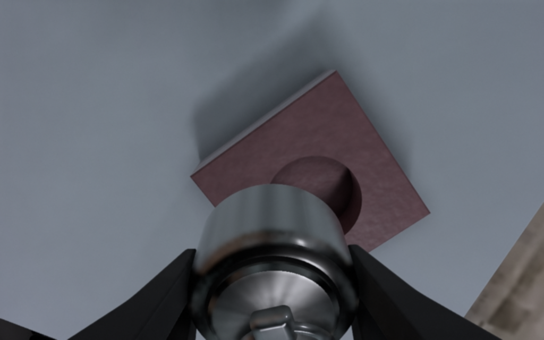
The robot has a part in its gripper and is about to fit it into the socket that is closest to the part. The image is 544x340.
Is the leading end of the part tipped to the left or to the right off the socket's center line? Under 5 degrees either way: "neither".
neither
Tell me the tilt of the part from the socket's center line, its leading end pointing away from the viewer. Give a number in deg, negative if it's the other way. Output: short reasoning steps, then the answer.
If it were straight, the part would be seen about 26° from end-on
It's seen about 36° from end-on
Its rear end leans 36 - 26 = 10° away from the viewer, so its leading end points toward the viewer
Answer: -10
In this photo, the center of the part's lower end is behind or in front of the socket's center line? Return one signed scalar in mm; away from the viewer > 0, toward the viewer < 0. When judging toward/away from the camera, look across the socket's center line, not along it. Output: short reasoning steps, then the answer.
Leading end at (272, 246), socket at (313, 202)
Gap along the axis ≈ 61.8 mm
Pushed straight in, it lands at (271, 187)
Its miss has a component of 22.8 px toward the viewer
Scale that way ≈ 2.04 px/mm
Offset = 22.8 / 2.04 = 11.2 mm
Answer: -11.2
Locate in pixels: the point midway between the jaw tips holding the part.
(272, 262)
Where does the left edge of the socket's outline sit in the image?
(266, 210)
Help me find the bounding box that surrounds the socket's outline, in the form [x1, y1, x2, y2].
[265, 155, 361, 246]
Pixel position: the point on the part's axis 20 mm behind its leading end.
(273, 291)
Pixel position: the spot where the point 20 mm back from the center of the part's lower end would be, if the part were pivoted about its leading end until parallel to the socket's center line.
(272, 281)
